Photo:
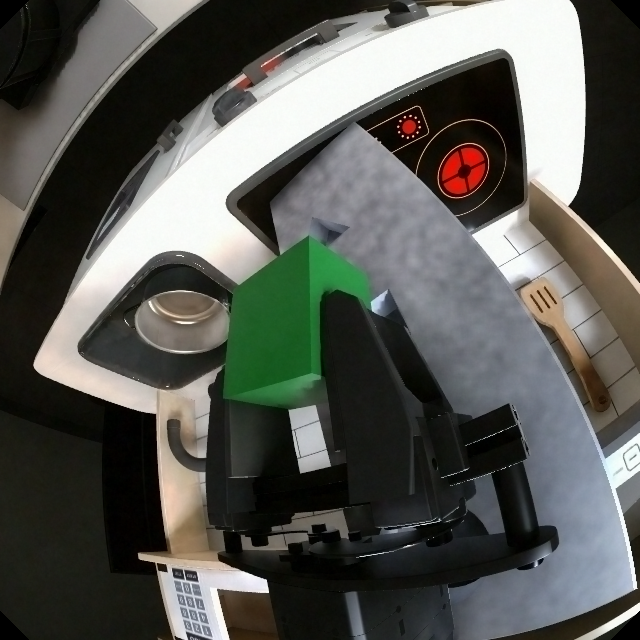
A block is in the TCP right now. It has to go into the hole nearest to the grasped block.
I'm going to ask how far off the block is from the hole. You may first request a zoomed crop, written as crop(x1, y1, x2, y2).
crop(220, 200, 490, 470)
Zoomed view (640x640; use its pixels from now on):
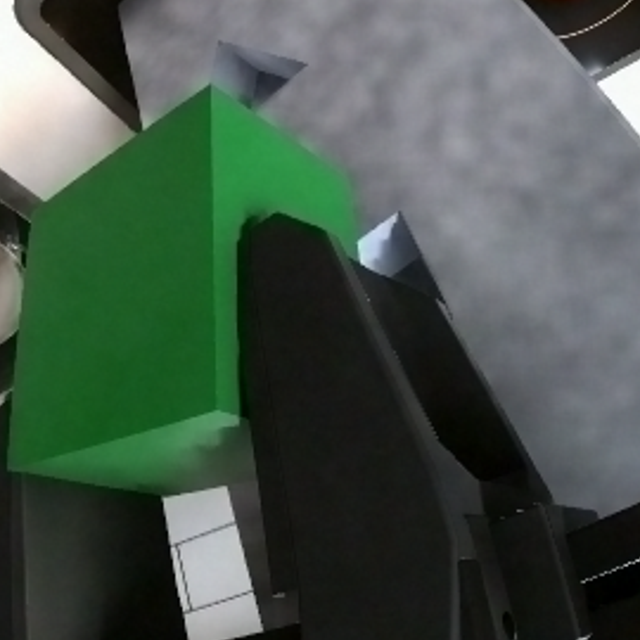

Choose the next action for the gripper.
Turn the block 15° anticlockwise, as seen from its rear end. Move the block 2.3 mm away from the viewer. Then guide it straight in.

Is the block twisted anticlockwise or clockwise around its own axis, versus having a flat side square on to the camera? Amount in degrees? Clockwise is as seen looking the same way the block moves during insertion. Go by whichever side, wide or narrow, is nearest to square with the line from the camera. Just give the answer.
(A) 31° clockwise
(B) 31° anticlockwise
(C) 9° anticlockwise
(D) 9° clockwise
B

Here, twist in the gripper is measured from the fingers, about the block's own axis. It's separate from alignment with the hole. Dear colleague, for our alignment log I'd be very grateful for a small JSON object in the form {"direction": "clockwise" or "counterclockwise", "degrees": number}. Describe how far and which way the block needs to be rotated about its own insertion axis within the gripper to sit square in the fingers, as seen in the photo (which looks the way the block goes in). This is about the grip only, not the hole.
{"direction": "counterclockwise", "degrees": 10}

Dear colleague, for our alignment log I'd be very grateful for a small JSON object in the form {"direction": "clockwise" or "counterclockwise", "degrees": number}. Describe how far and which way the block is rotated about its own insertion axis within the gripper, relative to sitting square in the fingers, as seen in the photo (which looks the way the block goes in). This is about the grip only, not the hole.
{"direction": "clockwise", "degrees": 10}
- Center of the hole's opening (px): (345, 377)
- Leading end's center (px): (254, 345)
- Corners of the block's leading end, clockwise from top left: (167, 270), (348, 179), (381, 451), (166, 497)
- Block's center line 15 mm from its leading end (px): (174, 314)
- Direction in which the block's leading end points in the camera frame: [0.68, 0.31, 0.66]
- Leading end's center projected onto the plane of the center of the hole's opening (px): (355, 382)
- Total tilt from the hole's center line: 1°
